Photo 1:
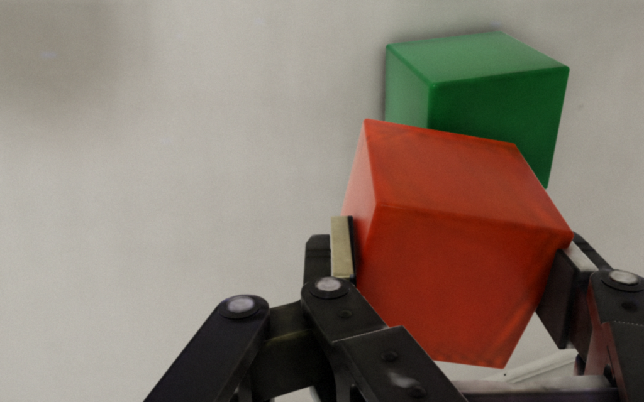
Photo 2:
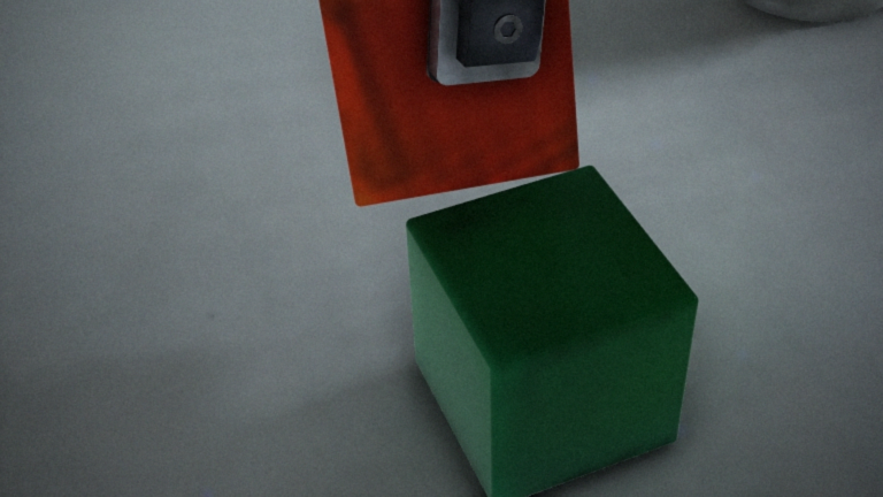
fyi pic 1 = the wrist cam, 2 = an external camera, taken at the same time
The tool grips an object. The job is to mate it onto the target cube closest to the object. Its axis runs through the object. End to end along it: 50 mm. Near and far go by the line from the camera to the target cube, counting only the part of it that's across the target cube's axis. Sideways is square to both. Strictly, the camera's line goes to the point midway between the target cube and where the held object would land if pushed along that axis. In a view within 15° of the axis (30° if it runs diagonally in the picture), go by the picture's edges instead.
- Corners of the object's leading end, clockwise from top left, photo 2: [339, 110], [534, 77], [581, 171], [356, 210]
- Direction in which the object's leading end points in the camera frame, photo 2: [0.12, 0.84, 0.54]
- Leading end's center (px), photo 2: [452, 138]
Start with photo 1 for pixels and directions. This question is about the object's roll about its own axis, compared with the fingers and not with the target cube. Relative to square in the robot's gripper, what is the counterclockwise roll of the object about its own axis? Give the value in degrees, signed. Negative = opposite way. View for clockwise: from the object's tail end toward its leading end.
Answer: -12
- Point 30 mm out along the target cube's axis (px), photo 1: [539, 182]
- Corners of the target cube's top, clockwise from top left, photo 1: [430, 84], [572, 66], [549, 190], [423, 211]
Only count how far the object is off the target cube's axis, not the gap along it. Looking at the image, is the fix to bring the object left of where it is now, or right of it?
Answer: The fix is to bring it right.
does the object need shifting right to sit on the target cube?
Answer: yes
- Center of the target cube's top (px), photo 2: [547, 256]
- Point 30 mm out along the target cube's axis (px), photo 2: [550, 151]
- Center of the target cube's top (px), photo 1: [494, 142]
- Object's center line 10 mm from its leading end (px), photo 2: [447, 99]
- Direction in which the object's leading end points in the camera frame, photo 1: [0.00, -0.53, 0.85]
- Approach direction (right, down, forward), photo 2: [0.03, 0.72, 0.69]
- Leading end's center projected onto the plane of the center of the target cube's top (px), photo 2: [453, 180]
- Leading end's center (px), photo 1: [419, 195]
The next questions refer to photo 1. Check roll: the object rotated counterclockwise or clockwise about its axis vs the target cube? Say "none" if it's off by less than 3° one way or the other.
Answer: Clockwise
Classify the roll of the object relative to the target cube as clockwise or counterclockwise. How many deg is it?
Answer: Clockwise, 13°
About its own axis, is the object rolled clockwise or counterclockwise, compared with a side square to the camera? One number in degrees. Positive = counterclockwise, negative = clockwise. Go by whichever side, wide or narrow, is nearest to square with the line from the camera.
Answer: -29
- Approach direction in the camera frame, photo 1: [-0.20, -0.51, 0.84]
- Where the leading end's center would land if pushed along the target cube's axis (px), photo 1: [406, 177]
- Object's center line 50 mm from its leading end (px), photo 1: [448, 296]
